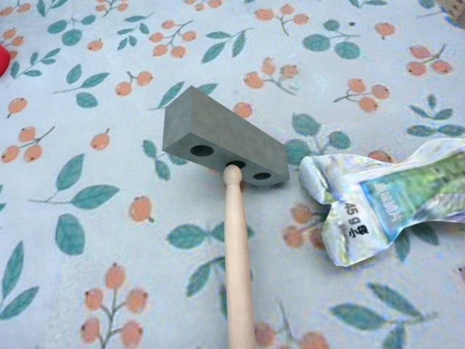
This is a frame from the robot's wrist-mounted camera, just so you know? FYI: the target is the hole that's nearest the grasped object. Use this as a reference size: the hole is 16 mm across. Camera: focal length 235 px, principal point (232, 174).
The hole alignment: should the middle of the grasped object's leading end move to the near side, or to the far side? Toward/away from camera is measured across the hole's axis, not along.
Far side
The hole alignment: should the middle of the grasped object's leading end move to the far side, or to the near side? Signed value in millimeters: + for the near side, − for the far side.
-6.3
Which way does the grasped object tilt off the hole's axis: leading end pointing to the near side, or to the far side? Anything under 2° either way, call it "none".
Near side
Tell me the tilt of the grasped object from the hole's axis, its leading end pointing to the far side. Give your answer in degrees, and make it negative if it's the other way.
-6
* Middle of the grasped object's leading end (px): (231, 165)
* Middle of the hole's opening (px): (235, 165)
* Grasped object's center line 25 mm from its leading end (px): (233, 197)
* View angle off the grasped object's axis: 70°
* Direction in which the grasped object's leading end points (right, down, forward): [-0.05, -0.95, 0.30]
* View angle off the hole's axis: 65°
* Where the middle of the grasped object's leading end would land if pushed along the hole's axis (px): (231, 161)
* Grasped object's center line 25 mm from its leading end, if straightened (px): (233, 196)
